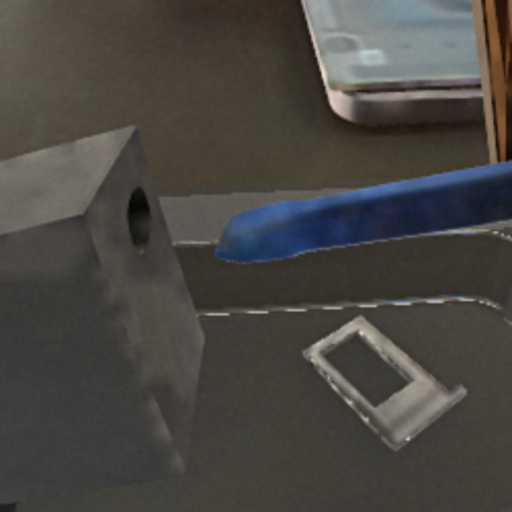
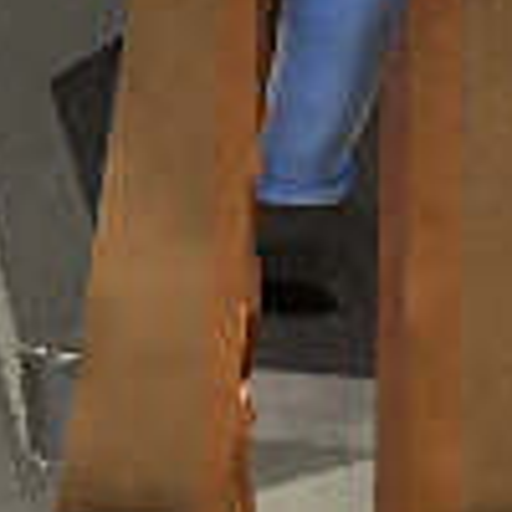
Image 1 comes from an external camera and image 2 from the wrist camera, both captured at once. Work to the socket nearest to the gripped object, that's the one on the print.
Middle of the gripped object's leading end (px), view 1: (217, 241)
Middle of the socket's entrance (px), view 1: (139, 218)
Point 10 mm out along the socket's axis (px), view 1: (232, 197)
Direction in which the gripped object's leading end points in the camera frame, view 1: [-0.98, 0.19, -0.08]
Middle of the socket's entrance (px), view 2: (288, 278)
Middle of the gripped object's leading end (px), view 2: (286, 192)
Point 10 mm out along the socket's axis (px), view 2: (295, 245)
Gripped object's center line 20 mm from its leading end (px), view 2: (307, 101)
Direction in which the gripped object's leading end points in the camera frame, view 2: [-0.04, 0.30, 0.95]
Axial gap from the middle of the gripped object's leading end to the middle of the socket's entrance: 7.0 mm
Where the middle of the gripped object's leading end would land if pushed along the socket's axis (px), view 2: (281, 218)
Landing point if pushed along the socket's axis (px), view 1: (154, 255)
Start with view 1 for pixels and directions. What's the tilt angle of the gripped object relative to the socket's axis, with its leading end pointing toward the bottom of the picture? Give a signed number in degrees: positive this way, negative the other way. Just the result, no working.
-1
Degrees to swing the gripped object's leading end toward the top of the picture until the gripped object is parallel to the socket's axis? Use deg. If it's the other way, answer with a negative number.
-1
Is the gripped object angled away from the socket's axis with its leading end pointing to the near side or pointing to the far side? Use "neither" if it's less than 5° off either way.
neither
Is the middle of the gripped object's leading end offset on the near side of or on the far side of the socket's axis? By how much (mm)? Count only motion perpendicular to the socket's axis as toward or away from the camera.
2.6 mm to the far side
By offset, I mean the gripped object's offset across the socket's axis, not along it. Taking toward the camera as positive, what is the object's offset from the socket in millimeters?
-2.6 mm
